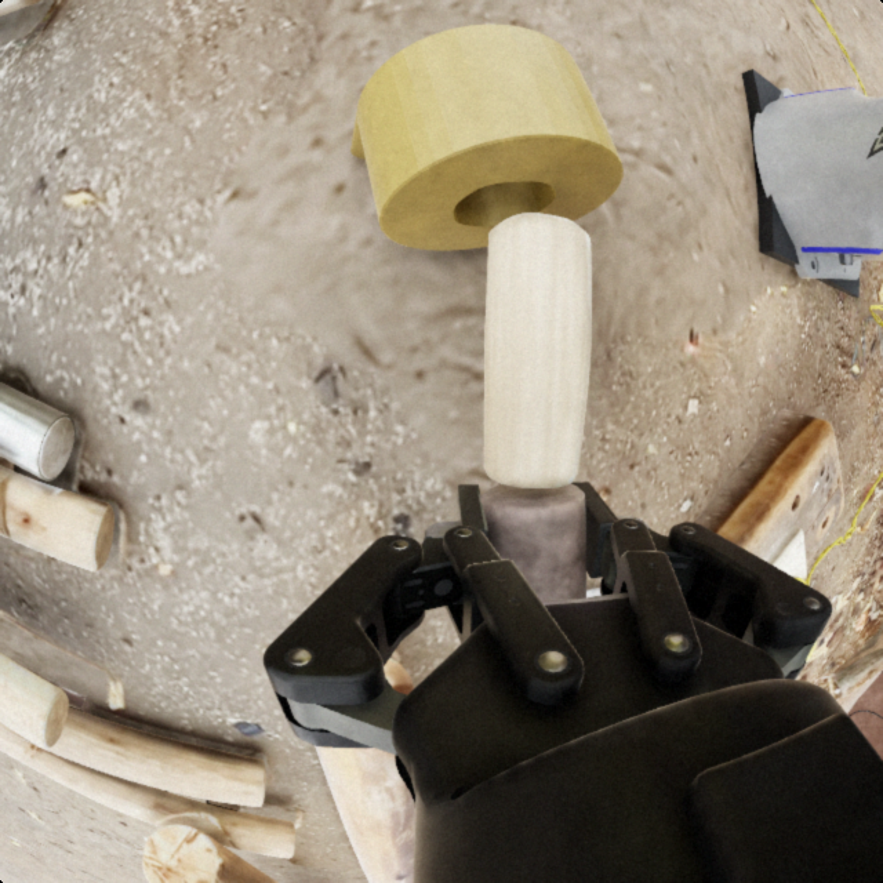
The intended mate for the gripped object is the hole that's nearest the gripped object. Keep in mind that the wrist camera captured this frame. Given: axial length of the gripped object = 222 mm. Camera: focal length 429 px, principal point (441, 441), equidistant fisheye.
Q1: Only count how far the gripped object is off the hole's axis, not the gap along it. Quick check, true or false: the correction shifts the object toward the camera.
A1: False
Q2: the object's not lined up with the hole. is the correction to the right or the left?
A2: to the left
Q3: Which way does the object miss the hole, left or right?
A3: right
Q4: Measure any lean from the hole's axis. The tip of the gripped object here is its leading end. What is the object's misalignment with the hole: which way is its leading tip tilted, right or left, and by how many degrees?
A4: Right, 12 degrees
